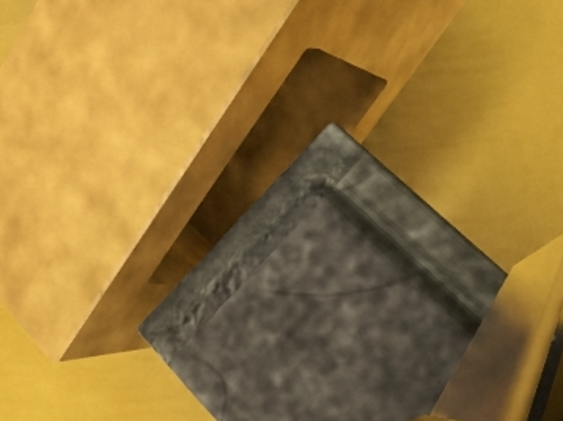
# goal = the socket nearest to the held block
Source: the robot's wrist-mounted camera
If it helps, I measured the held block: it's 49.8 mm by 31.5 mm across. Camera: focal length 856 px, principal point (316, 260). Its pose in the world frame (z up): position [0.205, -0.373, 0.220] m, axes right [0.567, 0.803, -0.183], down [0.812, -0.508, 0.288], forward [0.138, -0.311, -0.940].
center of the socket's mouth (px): (272, 178)
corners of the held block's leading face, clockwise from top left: (330, 115), (370, 172), (202, 349), (129, 328)
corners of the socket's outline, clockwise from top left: (308, 44), (389, 81), (244, 280), (144, 285)
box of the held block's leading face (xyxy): [129, 115, 370, 349]
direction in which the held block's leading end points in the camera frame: [-0.67, -0.66, 0.34]
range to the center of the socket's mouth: 16.3 cm
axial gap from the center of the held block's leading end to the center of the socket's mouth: 7.3 mm
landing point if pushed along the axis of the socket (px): (235, 218)
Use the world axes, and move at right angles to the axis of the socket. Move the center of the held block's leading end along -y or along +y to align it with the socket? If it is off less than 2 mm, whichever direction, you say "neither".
+y
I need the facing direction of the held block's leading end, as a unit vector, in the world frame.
[-0.87, -0.31, -0.39]
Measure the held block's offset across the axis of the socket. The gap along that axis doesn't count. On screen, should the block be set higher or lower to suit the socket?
higher
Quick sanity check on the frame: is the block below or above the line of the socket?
Below
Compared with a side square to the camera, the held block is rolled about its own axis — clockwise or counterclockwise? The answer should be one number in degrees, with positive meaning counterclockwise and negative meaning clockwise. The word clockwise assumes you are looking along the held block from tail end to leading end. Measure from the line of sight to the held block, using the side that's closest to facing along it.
4.2
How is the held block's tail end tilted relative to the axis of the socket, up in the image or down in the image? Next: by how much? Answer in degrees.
0.4 degrees down
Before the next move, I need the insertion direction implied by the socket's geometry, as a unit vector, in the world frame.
[-0.86, -0.32, -0.39]
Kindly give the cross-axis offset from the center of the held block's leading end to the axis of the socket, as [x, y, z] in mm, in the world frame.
[-2.2, 9.7, -3.1]
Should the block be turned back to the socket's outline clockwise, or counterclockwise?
counterclockwise
